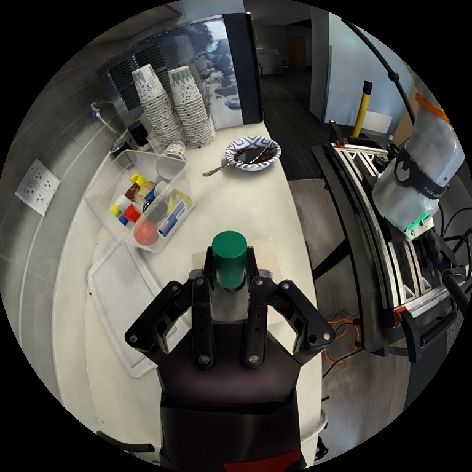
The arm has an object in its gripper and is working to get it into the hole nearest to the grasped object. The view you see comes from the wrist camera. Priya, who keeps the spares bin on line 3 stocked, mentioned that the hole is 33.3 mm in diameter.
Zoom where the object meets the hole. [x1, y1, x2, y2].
[170, 220, 270, 320]
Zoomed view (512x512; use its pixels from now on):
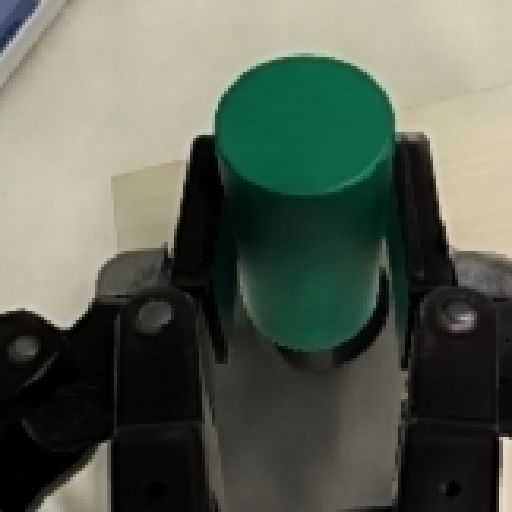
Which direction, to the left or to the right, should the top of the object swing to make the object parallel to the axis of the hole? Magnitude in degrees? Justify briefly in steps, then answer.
Leading end at (310, 290)
50 mm back along its center line: (305, 160)
If it were straight, that would be at (254, 226)
The difference has a component of 46.7 px to the right
At about 5.88 px/mm, that's 46.7 / 5.88 = 7.9 mm
Its top leans asin(7.9 / 50) = 9° that way, so its leading end points to the left
Final answer: 9 deg left
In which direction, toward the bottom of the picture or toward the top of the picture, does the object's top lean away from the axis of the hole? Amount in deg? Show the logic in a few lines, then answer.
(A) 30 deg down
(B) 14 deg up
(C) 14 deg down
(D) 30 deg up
Leading end at (310, 290)
50 mm back along its center line: (305, 160)
If it were straight, that would be at (254, 226)
The difference has a component of 68.9 px toward the top of the picture
At about 5.65 px/mm, that's 68.9 / 5.65 = 12.2 mm
Its top leans asin(12.2 / 50) = 14° that way, so its leading end points toward the bottom of the picture
Final answer: B
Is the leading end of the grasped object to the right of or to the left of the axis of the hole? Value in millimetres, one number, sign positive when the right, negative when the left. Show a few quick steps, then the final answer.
Leading end at (310, 290), hole at (316, 298)
Gap along the axis ≈ 8.0 mm
Pushed straight in, it lands at (316, 297)
Its miss has a component of 0.2 px to the left
Scale that way ≈ 4.36 px/mm
Offset = 0.2 / 4.36 = 0.0 mm
Final answer: 0.0
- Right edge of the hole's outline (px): (390, 295)
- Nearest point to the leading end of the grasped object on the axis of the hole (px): (310, 290)
